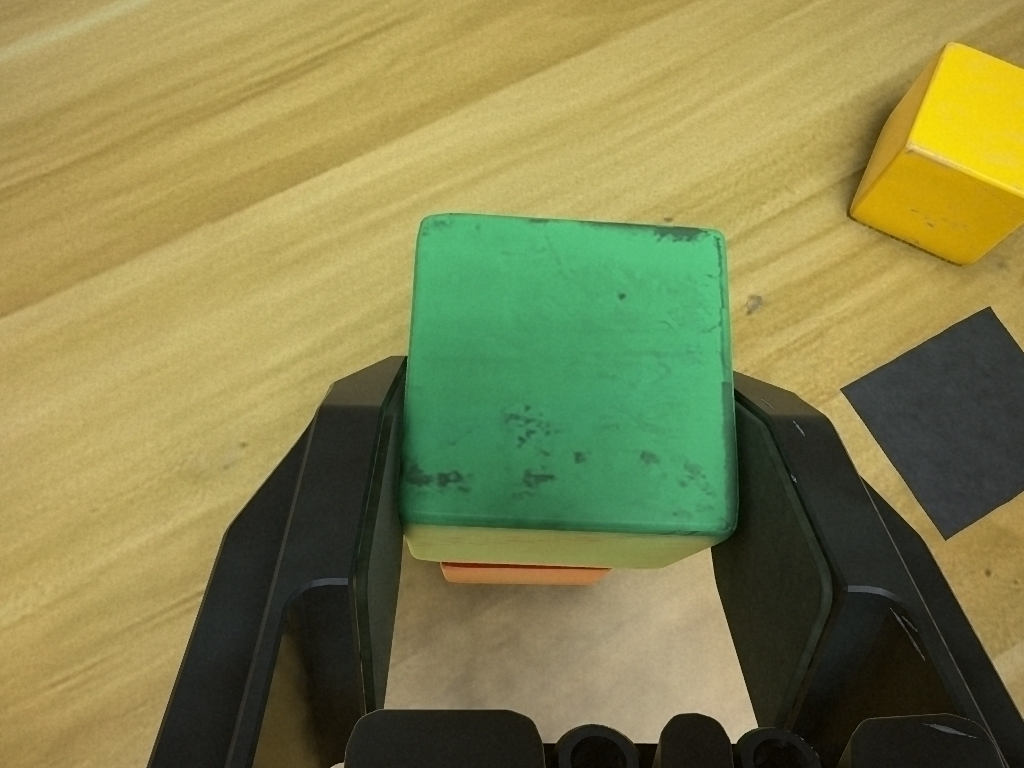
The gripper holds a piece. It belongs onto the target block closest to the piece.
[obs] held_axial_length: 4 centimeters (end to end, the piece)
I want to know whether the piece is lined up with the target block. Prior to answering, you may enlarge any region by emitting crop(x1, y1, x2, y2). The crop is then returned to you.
crop(270, 190, 770, 690)
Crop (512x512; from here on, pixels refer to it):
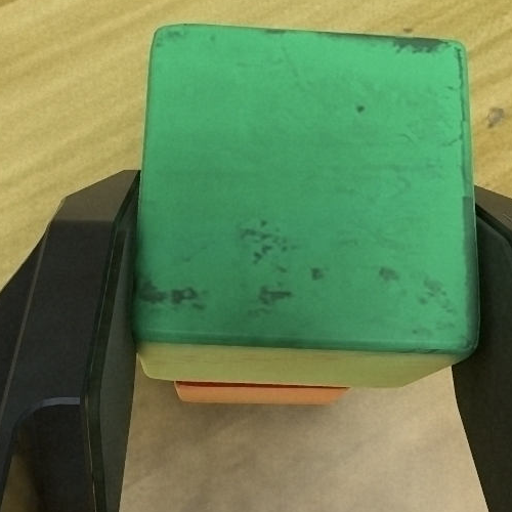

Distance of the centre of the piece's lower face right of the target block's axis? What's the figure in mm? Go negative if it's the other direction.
-2

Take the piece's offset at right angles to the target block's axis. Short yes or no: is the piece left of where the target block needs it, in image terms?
Yes

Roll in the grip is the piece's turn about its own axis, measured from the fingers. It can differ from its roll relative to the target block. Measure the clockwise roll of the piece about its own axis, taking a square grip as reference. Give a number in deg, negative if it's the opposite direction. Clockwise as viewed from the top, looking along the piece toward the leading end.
+1

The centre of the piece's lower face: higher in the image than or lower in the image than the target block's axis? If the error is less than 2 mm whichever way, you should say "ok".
lower

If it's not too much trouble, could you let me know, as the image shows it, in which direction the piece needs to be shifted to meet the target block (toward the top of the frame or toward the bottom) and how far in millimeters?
Toward the top of the frame, 6 mm

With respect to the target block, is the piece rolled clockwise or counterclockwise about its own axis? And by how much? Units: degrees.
1 degree clockwise

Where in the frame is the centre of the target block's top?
[265, 297]

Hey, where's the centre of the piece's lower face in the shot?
[277, 259]

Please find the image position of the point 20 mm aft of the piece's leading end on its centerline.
[291, 224]

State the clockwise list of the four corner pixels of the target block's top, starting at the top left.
[179, 210], [351, 214], [356, 388], [172, 386]

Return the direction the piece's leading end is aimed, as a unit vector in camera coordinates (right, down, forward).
[-0.06, 0.30, 0.95]

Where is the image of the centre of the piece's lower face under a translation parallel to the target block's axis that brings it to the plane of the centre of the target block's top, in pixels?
[257, 323]
